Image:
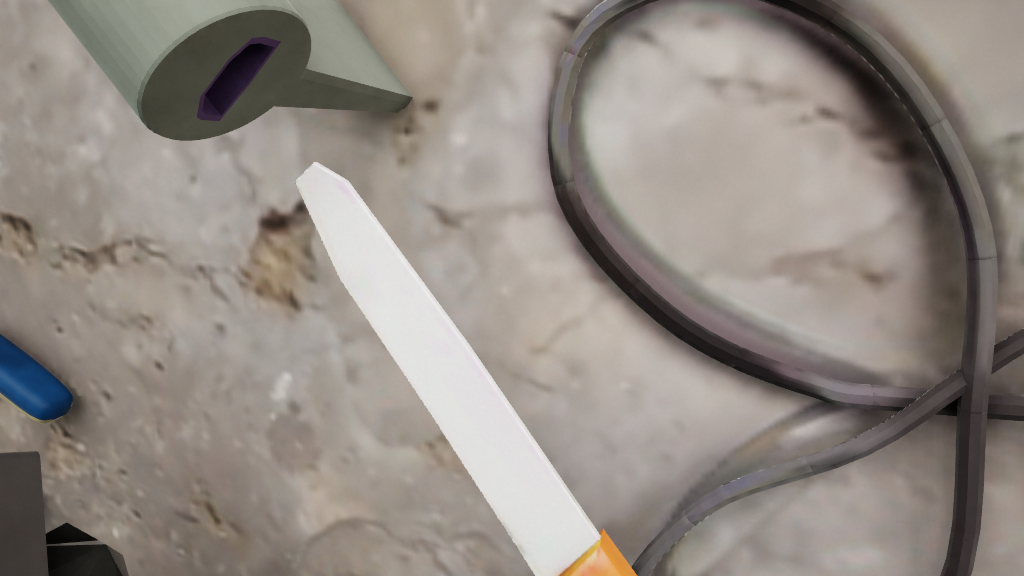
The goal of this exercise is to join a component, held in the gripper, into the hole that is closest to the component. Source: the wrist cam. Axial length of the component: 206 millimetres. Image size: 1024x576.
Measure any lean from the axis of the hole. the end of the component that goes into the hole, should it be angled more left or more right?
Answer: left

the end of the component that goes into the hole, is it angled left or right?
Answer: right

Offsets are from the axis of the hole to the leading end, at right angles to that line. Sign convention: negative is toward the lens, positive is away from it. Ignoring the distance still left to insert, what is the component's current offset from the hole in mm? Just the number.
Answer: 12

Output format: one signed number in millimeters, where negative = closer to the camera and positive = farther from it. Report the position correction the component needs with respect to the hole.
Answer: -12

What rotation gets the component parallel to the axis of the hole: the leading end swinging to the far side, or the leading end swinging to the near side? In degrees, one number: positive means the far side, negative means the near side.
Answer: 1
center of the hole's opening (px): [233, 80]
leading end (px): [305, 171]
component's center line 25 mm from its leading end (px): [372, 267]
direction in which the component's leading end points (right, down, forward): [-0.56, -0.83, -0.01]
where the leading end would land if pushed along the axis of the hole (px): [253, 104]
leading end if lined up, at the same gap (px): [290, 153]
